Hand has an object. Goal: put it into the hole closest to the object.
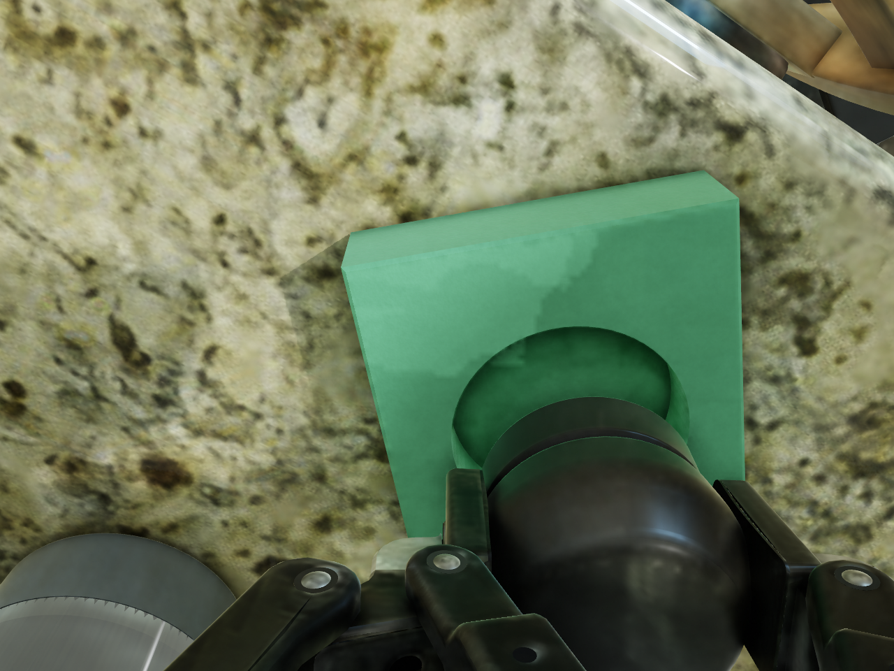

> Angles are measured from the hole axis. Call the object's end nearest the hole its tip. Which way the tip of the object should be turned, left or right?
It should be turned to the left.
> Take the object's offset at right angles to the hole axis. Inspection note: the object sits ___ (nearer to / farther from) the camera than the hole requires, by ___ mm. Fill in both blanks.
Farther from, 8.5 mm
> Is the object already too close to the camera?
No
